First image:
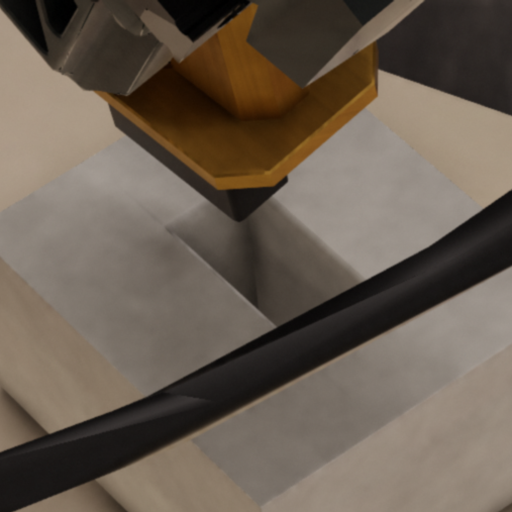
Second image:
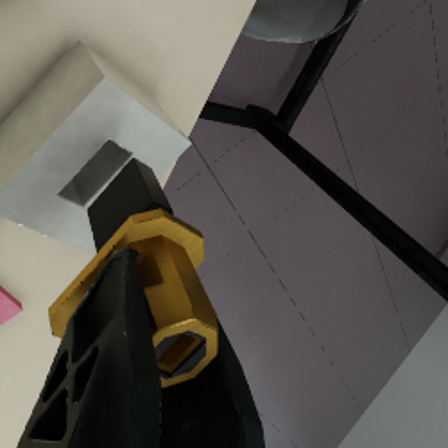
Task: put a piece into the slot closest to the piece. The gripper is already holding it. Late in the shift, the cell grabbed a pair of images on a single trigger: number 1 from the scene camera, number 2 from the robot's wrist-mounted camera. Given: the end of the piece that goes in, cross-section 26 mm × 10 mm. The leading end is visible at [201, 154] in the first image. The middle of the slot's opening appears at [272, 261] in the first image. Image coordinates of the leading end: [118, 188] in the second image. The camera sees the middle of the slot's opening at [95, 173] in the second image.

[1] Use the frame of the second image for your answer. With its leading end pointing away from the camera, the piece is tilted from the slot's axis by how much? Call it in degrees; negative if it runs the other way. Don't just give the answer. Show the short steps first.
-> Leading end at [118, 188]
50 mm back along its center line: [167, 325]
If it were straight, that would be at [191, 327]
The difference has a component of 12.7 px closer to the camera
At about 2.17 px/mm, that's 12.7 / 2.17 = 5.9 mm
Its back end leans asin(5.9 / 50) = 7° that way, so its leading end points farther from the camera
So: 7

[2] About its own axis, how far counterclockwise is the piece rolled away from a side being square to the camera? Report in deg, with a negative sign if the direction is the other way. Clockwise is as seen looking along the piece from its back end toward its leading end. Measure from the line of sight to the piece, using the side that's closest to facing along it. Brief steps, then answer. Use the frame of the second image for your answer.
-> Across its leading end, its midline runs from [95, 215] to [142, 161]
Square to the camera, that would run from [83, 202] to [153, 174]
So it's rolled about 34° counterclockwise
So: 34

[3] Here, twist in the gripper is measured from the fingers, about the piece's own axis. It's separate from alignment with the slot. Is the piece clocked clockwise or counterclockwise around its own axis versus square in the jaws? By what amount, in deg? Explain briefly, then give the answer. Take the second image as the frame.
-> Across its leading end, its midline runs from [95, 215] to [142, 161]
Square in the fingers, that would run from [94, 214] to [143, 161]
So it's rolled about 1° counterclockwise
So: counterclockwise, 1 deg

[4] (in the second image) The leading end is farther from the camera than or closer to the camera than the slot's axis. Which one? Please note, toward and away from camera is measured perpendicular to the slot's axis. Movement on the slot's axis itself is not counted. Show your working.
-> The second image: leading end at [118, 188], slot at [95, 173]
The first image: leading end at [201, 154], slot at [272, 261]
Let g be the gap along the axis, d the offset away from the second image's camera, and s the offset to the right in the second image
s ≈ 5.1 mm
In the second image it looks 8.0 mm out along the axis: 0.71 g + 0.71 d - 0.01 s = 8.0
In the first image it looks -8.0 mm across the axis (right is positive): 0.99 d - 0.16 s = -8.0
Solving: g = 18.6 mm, d = -7.3 mm
So: closer

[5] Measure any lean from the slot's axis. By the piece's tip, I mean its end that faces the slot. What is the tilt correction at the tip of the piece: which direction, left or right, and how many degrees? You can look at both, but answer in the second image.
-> Left, 6°

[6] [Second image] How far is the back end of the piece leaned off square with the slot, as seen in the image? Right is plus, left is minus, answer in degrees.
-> -6°

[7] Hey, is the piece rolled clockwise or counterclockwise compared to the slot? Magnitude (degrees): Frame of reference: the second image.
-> counterclockwise, 4 deg

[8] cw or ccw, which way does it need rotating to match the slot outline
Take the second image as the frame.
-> cw

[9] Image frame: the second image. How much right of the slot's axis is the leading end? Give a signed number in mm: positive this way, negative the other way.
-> 5.1
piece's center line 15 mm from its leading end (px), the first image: [182, 87]
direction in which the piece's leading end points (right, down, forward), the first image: [0.21, 0.54, 0.82]
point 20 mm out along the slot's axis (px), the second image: [113, 211]
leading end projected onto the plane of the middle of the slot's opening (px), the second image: [101, 155]
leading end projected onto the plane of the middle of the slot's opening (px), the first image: [212, 246]
